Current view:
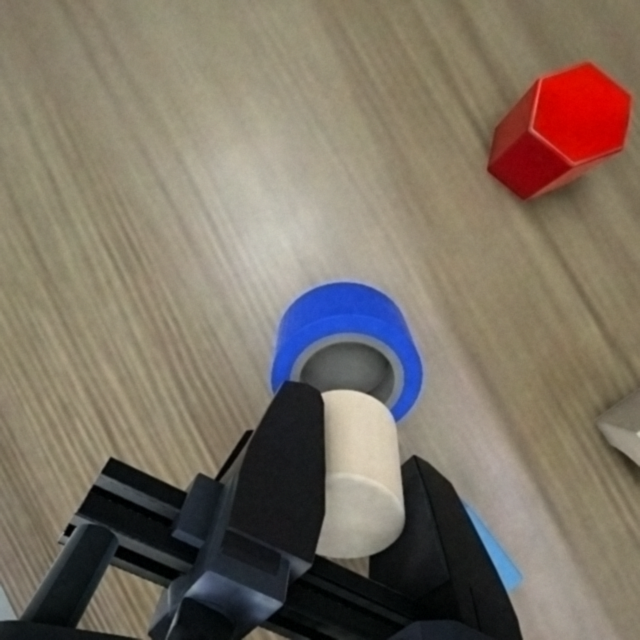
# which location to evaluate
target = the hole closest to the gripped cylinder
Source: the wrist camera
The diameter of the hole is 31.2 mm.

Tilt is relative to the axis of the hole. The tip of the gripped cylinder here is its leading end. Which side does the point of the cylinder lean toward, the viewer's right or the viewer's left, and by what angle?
The viewer's right, 5°

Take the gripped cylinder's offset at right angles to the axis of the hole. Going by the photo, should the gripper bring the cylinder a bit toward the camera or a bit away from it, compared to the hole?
A bit away from the camera, 0.7 mm.

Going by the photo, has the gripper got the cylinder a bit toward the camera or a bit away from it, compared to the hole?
A bit toward the camera, 0.7 mm.

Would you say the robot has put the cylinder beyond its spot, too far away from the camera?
No

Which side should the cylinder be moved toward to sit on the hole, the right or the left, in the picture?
right
